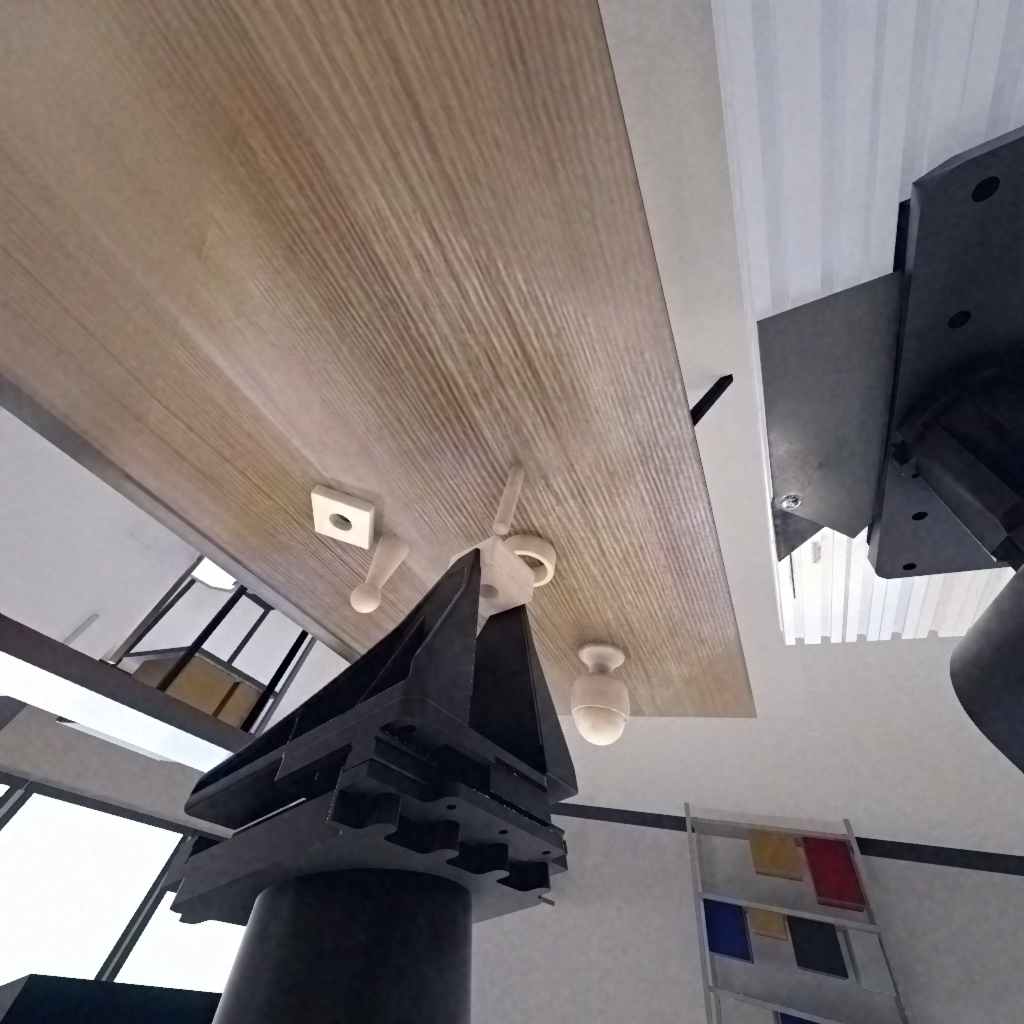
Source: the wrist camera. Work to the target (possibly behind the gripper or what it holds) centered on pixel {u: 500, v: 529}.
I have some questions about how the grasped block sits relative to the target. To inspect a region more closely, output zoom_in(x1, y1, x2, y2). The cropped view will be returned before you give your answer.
zoom_in(420, 510, 540, 630)
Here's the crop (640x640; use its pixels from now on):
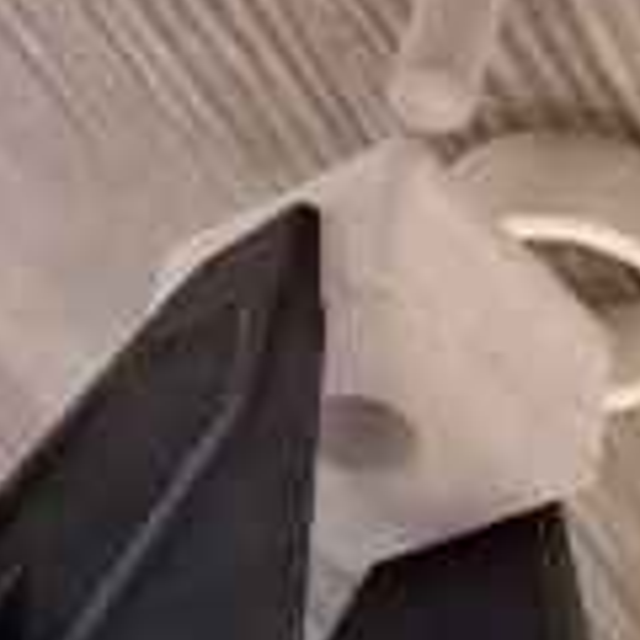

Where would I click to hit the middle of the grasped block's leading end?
(393, 295)

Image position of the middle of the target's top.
(429, 103)

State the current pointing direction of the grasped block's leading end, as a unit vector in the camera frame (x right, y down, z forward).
[0.13, -0.65, 0.75]

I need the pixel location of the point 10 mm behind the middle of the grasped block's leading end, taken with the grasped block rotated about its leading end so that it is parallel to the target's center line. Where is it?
(367, 387)

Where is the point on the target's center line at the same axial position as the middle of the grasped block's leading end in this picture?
(370, 305)

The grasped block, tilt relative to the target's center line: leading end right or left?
left

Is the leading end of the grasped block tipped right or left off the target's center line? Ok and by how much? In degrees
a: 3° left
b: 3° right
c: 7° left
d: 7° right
a

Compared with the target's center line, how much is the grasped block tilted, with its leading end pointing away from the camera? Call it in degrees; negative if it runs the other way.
+3

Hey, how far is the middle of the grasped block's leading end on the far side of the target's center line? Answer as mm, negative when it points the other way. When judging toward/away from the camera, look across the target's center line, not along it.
-2.3

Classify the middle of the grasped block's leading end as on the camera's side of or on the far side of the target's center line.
camera's side
